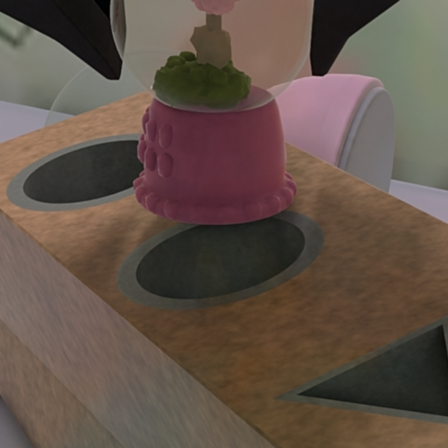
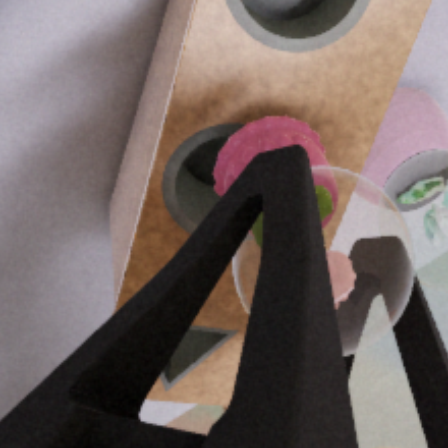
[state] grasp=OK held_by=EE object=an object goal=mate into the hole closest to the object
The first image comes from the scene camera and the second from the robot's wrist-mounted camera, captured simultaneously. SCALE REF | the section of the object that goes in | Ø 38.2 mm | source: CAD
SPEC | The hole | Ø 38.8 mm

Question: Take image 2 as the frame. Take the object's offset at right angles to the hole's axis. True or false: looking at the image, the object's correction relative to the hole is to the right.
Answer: False
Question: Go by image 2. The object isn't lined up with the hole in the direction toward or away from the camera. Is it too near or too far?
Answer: Too near
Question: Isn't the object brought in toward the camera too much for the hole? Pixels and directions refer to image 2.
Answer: Yes
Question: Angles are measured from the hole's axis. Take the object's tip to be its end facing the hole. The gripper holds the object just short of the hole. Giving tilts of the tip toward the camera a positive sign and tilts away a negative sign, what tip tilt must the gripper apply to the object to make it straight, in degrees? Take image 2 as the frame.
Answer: -7°
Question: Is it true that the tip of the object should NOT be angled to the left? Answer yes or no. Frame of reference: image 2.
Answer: yes
